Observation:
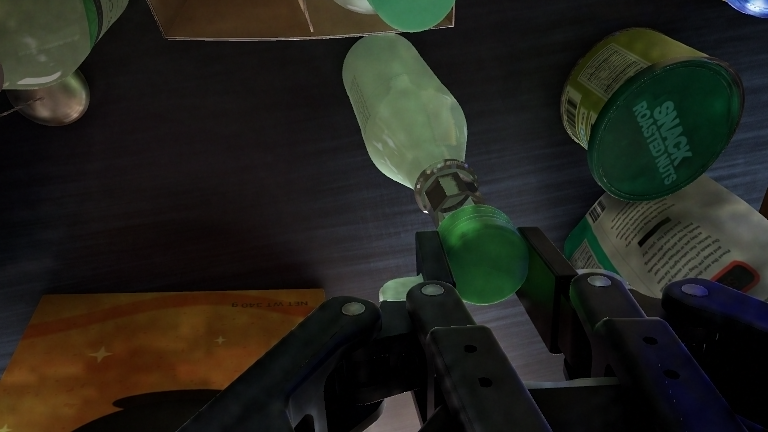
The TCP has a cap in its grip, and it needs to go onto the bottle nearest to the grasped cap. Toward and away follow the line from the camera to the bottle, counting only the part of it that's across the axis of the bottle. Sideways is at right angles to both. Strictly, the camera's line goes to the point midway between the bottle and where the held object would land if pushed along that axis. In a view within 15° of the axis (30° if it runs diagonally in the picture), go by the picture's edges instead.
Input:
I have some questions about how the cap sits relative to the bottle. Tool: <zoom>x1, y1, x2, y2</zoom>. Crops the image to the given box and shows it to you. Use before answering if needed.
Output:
<zoom>340, 110, 560, 330</zoom>
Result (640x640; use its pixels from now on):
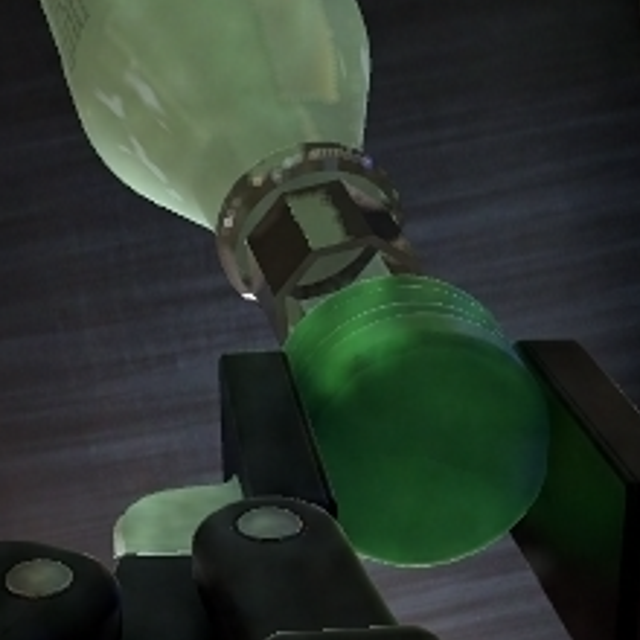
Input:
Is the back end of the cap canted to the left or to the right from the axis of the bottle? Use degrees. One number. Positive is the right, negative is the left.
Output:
-0.4
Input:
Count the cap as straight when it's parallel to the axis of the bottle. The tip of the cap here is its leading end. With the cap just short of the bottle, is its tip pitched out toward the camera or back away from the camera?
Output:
Back away from the camera
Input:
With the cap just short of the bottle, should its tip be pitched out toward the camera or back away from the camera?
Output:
Out toward the camera
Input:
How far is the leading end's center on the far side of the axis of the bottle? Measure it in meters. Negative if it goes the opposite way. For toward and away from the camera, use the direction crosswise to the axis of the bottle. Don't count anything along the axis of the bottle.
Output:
-0.0124
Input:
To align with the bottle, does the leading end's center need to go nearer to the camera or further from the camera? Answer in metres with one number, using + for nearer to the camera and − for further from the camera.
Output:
-0.0124
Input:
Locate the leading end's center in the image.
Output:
(388, 383)
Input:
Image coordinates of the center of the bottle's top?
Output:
(349, 304)
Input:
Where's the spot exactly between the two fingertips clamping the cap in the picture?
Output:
(394, 425)
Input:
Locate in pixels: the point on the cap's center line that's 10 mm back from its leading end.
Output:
(408, 422)
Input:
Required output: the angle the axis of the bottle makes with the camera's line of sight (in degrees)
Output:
38.4 degrees
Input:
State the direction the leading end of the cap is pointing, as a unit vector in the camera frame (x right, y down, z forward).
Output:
[-0.06, -0.35, 0.93]
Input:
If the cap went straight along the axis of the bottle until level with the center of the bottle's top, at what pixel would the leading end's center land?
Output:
(308, 236)
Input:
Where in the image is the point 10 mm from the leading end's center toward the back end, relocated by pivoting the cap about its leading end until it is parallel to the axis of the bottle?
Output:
(419, 440)
